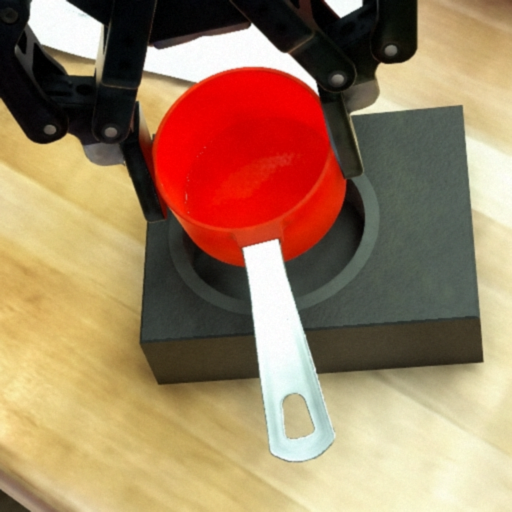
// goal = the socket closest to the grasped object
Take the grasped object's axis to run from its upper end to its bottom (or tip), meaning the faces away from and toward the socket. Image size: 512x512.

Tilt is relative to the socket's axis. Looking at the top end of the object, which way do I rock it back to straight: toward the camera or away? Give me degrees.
Away from the camera, 8°

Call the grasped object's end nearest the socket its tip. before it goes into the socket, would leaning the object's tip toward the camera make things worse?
no

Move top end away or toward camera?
away

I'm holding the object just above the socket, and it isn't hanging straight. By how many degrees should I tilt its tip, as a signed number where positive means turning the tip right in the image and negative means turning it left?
-5°

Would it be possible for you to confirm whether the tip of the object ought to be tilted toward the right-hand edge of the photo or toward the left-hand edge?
It ought to be tilted toward the left-hand edge.

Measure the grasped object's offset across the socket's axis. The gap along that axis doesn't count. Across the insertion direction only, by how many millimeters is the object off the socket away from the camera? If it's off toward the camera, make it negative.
+7 mm
